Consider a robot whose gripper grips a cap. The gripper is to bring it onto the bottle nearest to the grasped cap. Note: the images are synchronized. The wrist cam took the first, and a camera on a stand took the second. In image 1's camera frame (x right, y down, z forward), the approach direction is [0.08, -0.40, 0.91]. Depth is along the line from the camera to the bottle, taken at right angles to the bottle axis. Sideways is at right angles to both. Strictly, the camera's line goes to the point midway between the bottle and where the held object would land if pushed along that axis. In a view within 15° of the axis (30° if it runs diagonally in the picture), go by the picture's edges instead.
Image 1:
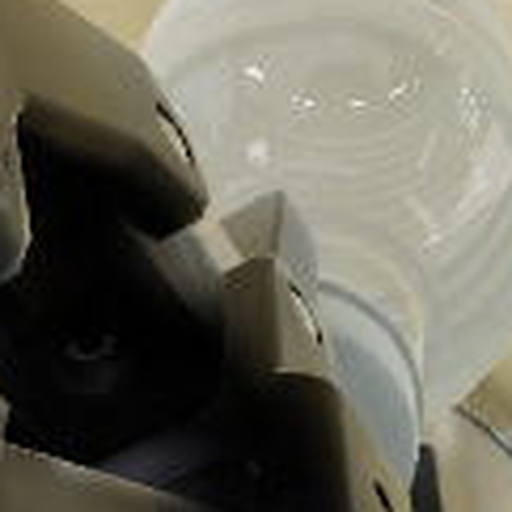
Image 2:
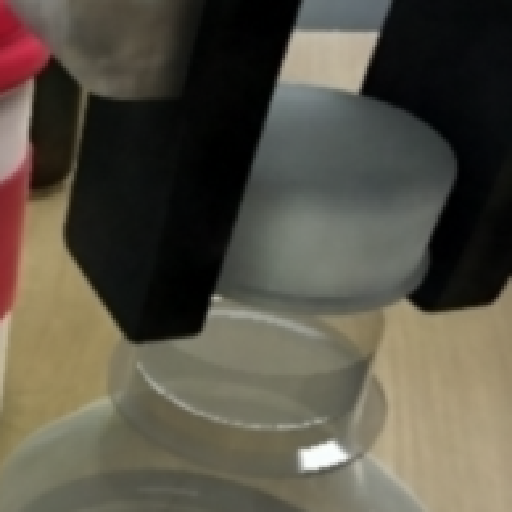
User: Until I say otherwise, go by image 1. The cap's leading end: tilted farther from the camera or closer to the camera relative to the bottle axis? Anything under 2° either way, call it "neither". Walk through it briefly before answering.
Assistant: If it were straight, the cap would be seen about 28° from end-on
It's seen about 23° from end-on
Its tail end leans 28 - 23 = 5° closer to the camera, so its leading end points farther from the camera
Answer: Farther
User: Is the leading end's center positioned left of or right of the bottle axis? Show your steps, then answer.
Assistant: Leading end at [283, 405], bottle at [309, 345]
Gap along the axis ≈ 15.1 mm
Pushed straight on, it lands at [289, 344]
Its miss has a component of 19.6 px left
Scale that way ≈ 8.77 px/mm
Offset = 19.6 / 8.77 = 2.2 mm
Answer: Left
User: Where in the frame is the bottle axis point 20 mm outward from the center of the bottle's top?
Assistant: [303, 428]
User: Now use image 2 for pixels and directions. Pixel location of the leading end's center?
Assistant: [272, 235]
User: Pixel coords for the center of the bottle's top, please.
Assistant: [246, 357]
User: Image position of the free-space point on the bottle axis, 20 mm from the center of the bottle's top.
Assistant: [279, 204]
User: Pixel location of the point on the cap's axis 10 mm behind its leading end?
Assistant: [300, 152]
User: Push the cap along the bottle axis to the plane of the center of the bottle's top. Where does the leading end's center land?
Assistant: [247, 346]
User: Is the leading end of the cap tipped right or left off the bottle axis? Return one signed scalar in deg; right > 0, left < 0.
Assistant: -5
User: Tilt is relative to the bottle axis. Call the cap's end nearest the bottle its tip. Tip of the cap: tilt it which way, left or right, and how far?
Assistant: 5° to the right
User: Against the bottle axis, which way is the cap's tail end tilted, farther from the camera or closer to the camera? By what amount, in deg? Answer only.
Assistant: 1° closer
